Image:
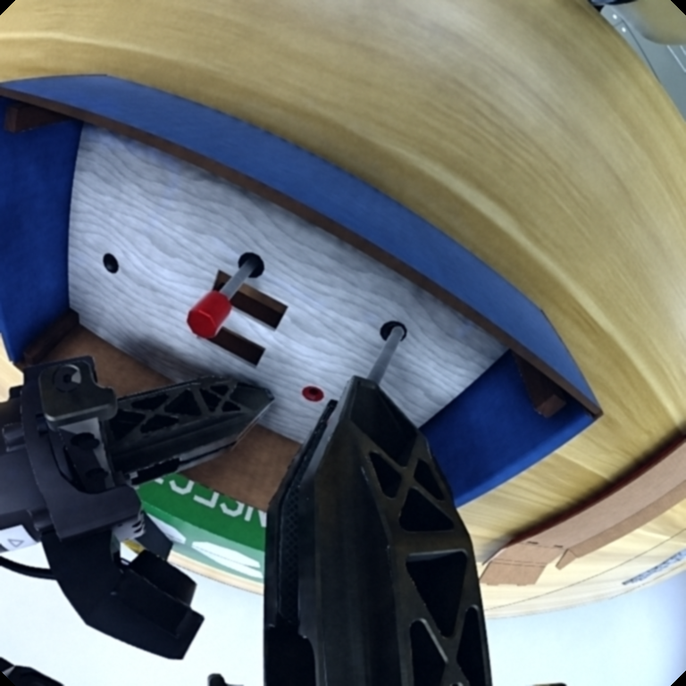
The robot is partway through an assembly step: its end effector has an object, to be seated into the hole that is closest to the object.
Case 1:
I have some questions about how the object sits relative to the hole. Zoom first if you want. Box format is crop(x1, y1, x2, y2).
crop(330, 270, 460, 400)
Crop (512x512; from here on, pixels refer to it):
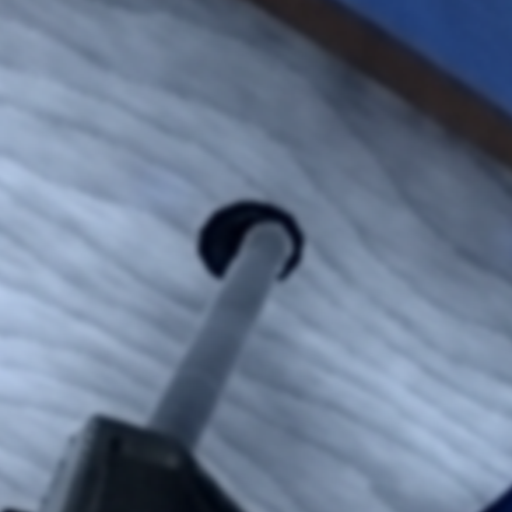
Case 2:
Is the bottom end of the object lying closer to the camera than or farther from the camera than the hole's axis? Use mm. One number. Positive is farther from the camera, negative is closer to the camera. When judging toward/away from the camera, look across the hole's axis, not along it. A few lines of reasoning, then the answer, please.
Leading end at [276, 230], hole at [250, 245]
Gap along the axis ≈ 6.5 mm
Pushed straight in, it lands at [274, 190]
Its miss has a component of 54.4 px closer to the camera
Scale that way ≈ 8.94 px/mm
Offset = 54.4 / 8.94 = 6.1 mm
Answer: -6.1
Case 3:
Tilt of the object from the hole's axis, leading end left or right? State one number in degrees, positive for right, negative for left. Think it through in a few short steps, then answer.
Leading end at [276, 230]
20 mm back along its center line: [214, 350]
If it were straight, that would be at [281, 380]
The difference has a component of 65.6 px left
At about 13.31 px/mm, that's 65.6 / 13.31 = 4.9 mm
Its back end leans asin(4.9 / 20) = 14° that way, so its leading end points right
Answer: +14
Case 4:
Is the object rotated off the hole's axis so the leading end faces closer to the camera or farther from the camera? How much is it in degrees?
farther, 7°
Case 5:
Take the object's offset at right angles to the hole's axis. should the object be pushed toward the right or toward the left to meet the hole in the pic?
toward the left
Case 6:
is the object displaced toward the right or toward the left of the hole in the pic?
toward the right
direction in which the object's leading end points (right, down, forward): [0.37, -0.49, 0.79]
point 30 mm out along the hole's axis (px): [250, 471]
